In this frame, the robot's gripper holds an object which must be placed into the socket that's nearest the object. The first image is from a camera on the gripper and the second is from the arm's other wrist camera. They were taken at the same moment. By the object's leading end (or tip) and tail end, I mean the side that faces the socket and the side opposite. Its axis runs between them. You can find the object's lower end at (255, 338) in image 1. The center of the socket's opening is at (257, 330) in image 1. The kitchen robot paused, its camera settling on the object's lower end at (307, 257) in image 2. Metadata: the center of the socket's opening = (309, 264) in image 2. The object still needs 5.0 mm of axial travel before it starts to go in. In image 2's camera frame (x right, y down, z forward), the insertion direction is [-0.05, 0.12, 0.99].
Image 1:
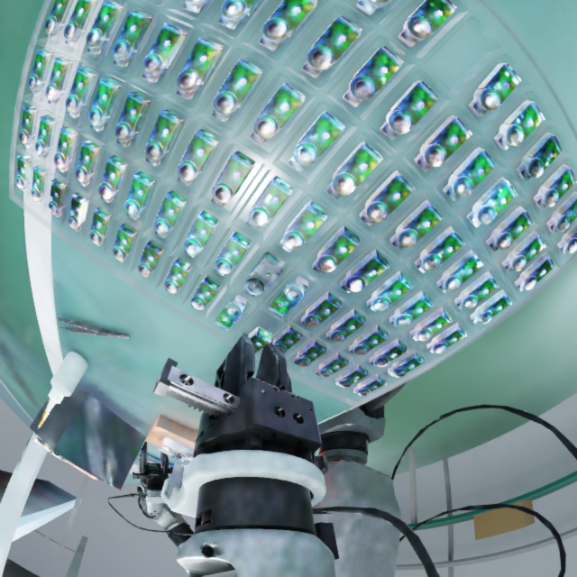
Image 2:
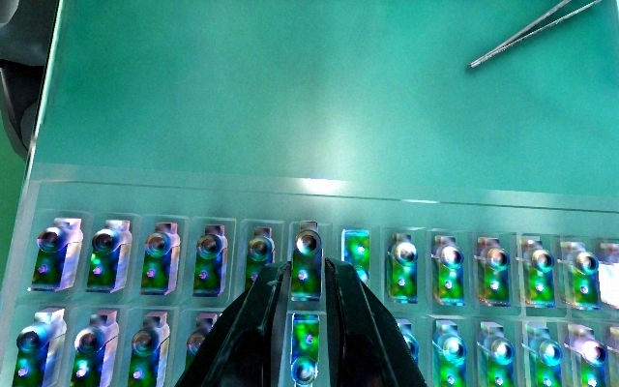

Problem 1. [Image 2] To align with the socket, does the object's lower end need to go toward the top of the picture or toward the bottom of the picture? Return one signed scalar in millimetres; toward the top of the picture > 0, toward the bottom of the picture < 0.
-4.0
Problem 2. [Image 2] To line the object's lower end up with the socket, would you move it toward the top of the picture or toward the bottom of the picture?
down
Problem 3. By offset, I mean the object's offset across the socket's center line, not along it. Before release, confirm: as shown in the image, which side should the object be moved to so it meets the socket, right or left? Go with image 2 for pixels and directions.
Right
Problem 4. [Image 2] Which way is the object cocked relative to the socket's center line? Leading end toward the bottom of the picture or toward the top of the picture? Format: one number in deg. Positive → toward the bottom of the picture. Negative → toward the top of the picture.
6
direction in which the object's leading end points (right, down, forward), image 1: [0.15, -0.71, 0.68]
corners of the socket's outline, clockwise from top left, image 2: (289, 220), (332, 223), (329, 309), (284, 308)
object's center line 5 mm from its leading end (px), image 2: (307, 258)
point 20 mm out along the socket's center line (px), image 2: (311, 275)
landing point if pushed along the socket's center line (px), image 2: (307, 255)
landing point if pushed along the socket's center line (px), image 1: (256, 333)
